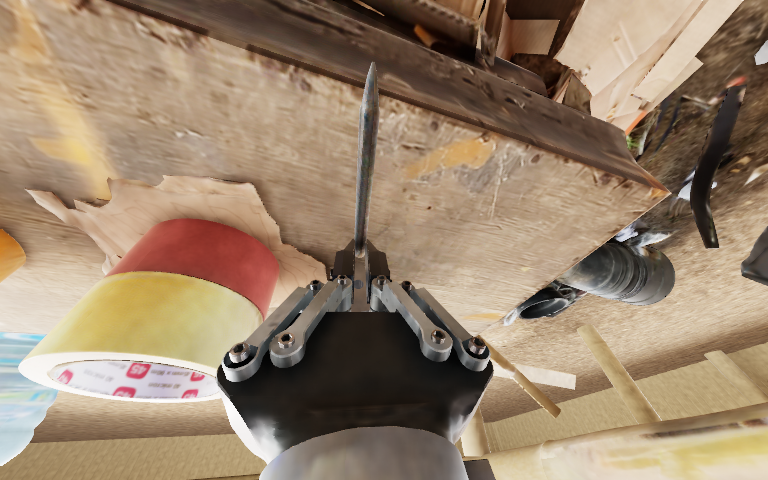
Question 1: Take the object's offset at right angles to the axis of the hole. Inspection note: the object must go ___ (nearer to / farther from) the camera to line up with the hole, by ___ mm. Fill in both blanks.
Nearer to, 9 mm

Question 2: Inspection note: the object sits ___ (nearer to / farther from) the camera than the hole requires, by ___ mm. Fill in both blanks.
Farther from, 9 mm

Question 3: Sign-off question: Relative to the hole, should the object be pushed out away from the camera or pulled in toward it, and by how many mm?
In toward the camera, 9 mm

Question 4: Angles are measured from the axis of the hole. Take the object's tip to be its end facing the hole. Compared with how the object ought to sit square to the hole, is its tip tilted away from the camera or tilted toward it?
Away from the camera

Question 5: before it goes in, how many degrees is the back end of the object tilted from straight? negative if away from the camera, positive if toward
+8°

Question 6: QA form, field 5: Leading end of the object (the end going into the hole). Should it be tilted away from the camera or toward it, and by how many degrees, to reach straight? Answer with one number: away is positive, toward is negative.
-8°
